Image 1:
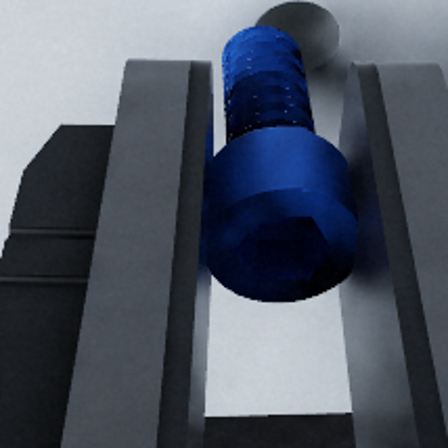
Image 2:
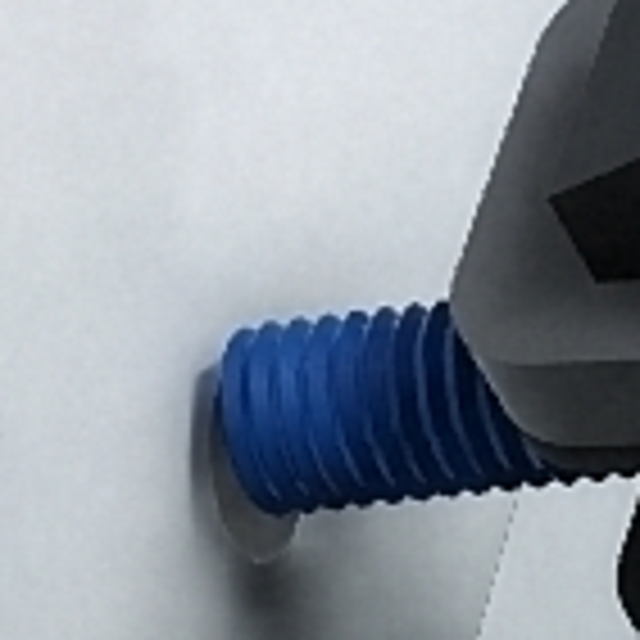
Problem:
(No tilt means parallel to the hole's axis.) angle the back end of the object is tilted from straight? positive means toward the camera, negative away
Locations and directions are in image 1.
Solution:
+5°

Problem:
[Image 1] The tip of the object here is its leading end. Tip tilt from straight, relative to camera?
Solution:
5° away from the camera.

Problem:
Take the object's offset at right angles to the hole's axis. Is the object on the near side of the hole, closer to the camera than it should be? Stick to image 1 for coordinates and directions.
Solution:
No

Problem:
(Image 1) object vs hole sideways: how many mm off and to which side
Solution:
3.7 mm, left
